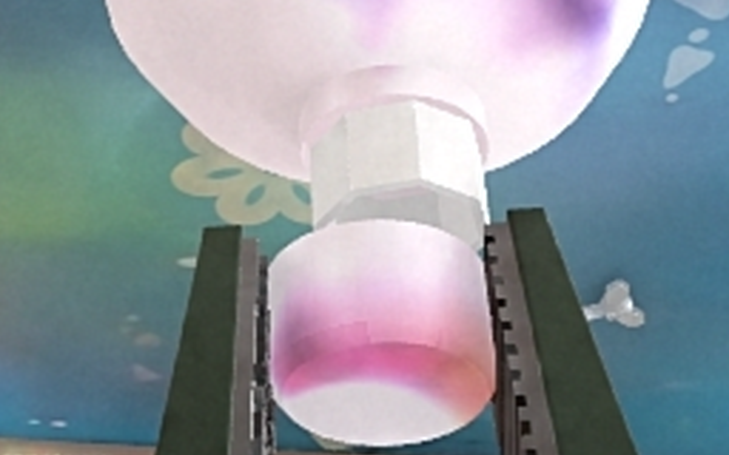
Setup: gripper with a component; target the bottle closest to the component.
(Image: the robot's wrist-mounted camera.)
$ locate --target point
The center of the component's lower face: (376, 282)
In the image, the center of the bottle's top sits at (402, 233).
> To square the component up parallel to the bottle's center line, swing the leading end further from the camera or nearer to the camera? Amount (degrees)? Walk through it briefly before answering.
If it were straight, the component would be seen about 57° from end-on
It's seen about 56° from end-on
Its rear end leans 57 - 56 = 1° nearer to the camera, so its leading end points further from the camera
=> 1 degree nearer
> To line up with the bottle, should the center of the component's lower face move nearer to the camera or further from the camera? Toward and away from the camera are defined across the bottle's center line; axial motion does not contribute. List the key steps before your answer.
Leading end at (376, 282), bottle at (402, 233)
Gap along the axis ≈ 3.8 mm
Pushed straight on, it lands at (374, 257)
Its miss has a component of 22.1 px further from the camera
Scale that way ≈ 4.6 px/mm
Offset = 22.1 / 4.6 = 4.8 mm
=> nearer
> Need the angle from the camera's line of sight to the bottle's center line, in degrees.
55
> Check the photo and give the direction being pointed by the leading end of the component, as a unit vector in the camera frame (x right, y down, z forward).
[-0.03, -0.69, 0.72]
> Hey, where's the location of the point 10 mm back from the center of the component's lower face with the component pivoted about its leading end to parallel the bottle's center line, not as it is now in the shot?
(381, 353)
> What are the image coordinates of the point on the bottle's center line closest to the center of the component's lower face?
(404, 258)
